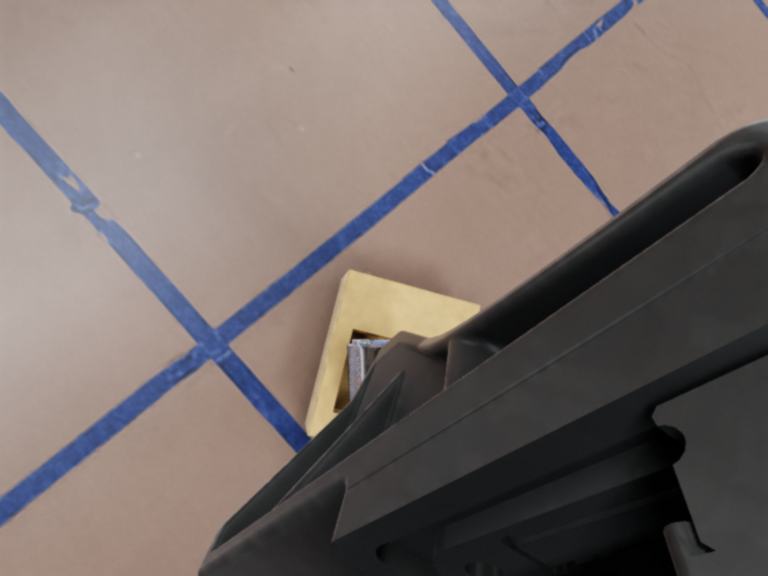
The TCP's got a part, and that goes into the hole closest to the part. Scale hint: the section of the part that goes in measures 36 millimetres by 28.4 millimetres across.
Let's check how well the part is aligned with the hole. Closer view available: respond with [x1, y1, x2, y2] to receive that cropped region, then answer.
[250, 250, 450, 450]
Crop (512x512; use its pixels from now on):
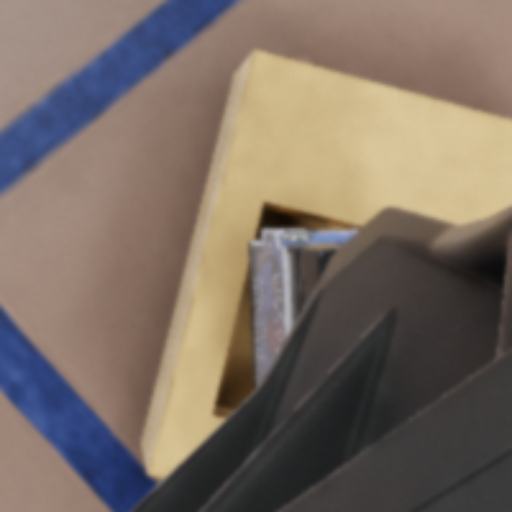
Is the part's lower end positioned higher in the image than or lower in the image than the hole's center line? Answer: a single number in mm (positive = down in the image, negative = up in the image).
-0.5
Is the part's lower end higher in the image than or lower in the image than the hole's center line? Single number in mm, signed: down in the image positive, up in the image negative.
-0.5
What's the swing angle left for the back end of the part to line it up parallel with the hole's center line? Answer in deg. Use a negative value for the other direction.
7
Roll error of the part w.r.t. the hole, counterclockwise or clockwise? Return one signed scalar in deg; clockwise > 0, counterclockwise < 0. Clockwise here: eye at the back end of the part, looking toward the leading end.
-16
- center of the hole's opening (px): (320, 325)
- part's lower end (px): (327, 325)
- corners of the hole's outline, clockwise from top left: (263, 201), (422, 241), (378, 449), (212, 415)
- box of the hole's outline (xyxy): [212, 201, 422, 449]
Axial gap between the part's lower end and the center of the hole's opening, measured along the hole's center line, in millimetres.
Can't tell exactly when looking along the axis: roughly 1 to 22 mm. A side view would help.
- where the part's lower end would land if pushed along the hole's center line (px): (321, 322)
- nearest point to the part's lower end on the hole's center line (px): (327, 327)
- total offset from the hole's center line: 0.5 mm
